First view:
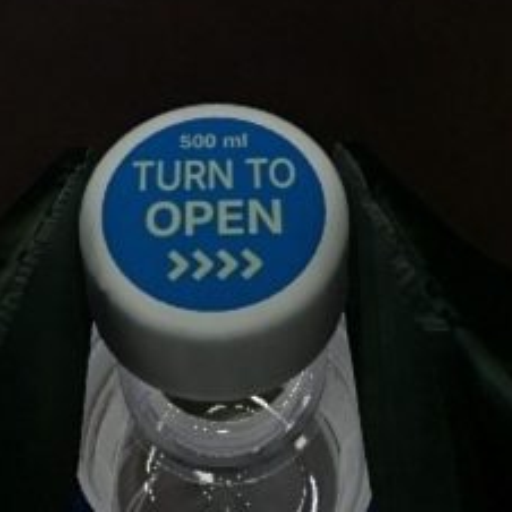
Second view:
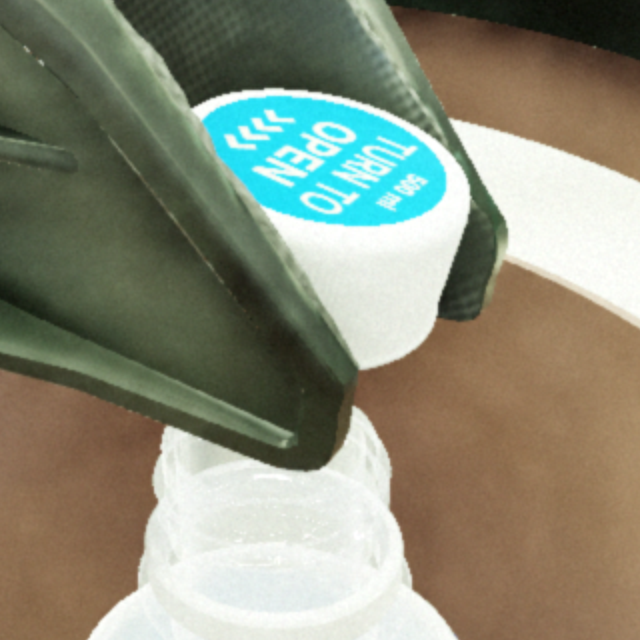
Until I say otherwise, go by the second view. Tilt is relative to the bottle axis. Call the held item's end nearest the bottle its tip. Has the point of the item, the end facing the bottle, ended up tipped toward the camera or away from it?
Away from it
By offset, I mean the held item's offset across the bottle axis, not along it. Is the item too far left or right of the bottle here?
right
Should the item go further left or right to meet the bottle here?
left
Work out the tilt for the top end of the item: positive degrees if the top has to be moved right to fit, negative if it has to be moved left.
-12°
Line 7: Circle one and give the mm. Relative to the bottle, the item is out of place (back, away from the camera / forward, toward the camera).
Forward, toward the camera, 1 mm
